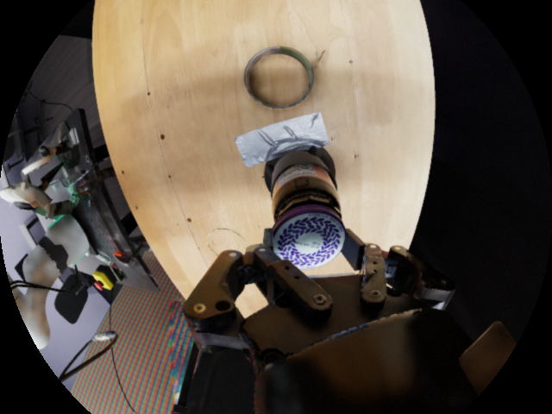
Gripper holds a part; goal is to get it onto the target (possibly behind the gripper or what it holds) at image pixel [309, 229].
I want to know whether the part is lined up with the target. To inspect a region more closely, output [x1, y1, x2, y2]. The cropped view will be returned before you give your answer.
[230, 170, 370, 310]
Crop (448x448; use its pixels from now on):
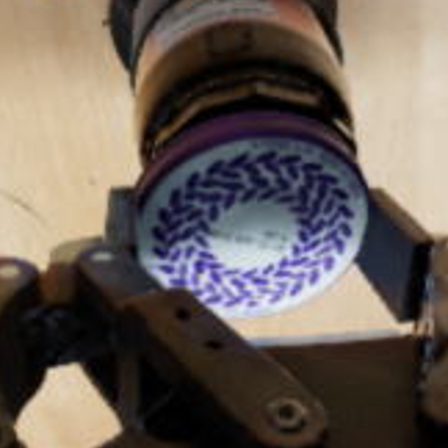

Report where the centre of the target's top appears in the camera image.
[254, 191]

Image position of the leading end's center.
[249, 216]

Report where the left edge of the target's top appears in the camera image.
[147, 206]

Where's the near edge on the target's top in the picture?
[240, 95]

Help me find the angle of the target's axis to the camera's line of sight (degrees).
37°

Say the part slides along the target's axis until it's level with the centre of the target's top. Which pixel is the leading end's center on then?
[248, 209]

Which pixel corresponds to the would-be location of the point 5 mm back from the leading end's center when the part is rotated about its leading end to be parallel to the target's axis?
[250, 228]

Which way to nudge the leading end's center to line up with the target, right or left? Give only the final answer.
Right

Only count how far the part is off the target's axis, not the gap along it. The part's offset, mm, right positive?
-2.5 mm

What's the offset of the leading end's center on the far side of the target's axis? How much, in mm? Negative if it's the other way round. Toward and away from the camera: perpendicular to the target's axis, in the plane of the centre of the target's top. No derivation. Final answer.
5.9

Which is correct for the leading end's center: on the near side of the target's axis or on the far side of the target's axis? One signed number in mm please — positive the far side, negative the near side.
5.9

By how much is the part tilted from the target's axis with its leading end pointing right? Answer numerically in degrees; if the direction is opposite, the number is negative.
-4
